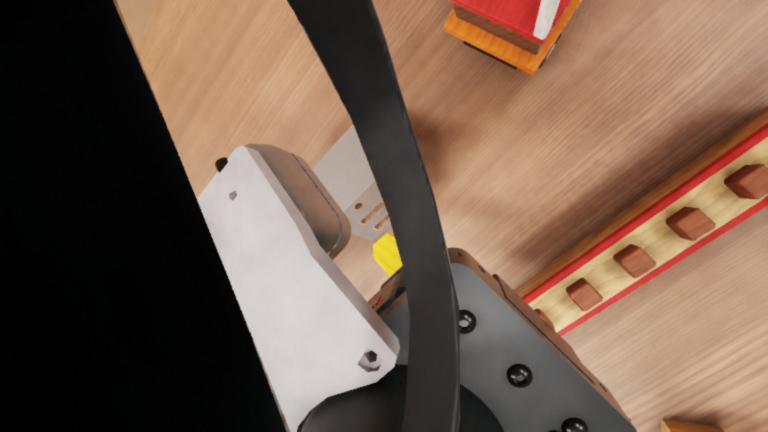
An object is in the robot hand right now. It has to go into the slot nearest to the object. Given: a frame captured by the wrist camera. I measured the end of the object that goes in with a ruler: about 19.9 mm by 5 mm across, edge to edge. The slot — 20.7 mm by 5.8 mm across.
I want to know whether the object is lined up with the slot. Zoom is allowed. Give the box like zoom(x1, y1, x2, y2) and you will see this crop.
zoom(320, 180, 430, 290)
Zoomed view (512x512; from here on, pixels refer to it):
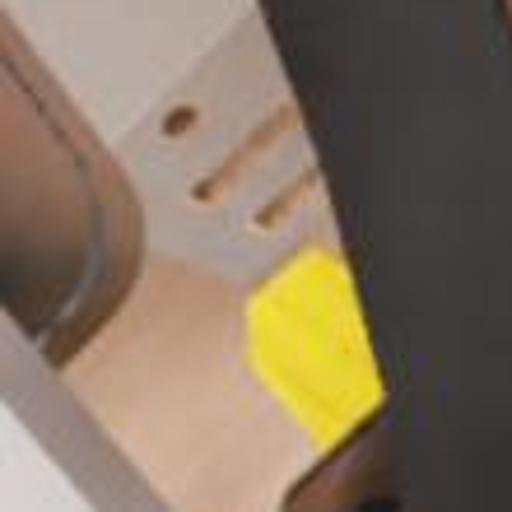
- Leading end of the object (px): x=283, y=276
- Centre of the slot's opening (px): x=247, y=153
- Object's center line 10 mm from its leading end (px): x=319, y=330
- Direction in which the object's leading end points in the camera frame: [-0.48, -0.67, 0.57]
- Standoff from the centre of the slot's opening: 21.2 mm
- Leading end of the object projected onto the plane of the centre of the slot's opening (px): x=224, y=166
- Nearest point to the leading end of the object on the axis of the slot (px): x=307, y=262
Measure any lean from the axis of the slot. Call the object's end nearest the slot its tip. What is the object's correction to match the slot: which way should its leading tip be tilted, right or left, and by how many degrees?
Right, 5 degrees
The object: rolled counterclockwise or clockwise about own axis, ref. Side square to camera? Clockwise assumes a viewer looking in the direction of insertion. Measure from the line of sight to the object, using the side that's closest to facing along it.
Counterclockwise
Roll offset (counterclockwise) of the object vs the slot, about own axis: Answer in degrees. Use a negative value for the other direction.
-9
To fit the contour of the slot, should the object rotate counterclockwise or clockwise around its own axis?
Counterclockwise
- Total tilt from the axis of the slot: 5°
